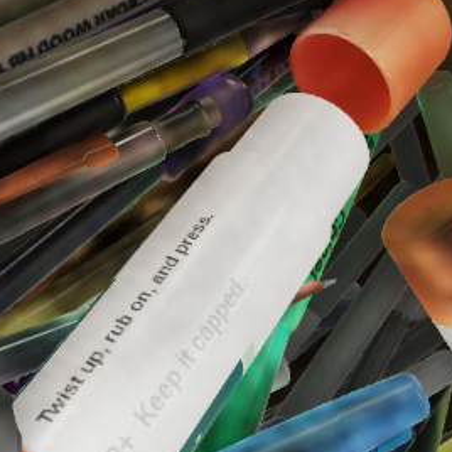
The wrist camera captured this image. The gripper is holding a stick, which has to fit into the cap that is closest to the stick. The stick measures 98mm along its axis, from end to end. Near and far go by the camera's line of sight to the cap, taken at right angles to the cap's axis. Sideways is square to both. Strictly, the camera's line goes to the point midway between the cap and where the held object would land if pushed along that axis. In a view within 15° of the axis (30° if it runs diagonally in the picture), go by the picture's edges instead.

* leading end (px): (315, 141)
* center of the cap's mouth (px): (340, 83)
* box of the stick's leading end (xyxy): [264, 92, 368, 185]
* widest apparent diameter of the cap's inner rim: 116 px
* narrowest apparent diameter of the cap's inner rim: 74 px
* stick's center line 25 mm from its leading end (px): (252, 227)
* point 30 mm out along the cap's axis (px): (254, 174)
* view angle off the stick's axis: 50 degrees
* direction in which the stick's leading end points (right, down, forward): [0.49, -0.68, 0.54]
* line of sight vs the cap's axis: 51 degrees
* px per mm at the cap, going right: 4.8
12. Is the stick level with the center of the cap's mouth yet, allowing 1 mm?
no
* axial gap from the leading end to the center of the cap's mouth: 15 mm
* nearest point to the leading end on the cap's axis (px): (299, 126)
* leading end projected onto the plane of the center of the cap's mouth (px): (355, 98)
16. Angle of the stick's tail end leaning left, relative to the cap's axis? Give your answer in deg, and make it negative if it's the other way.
-5
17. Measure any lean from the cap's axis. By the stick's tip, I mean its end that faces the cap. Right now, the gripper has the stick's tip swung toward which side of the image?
Left
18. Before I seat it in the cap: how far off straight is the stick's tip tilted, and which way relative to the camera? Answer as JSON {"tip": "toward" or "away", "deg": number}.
{"tip": "away", "deg": 5}
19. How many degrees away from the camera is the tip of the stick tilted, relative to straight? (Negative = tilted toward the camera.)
5°
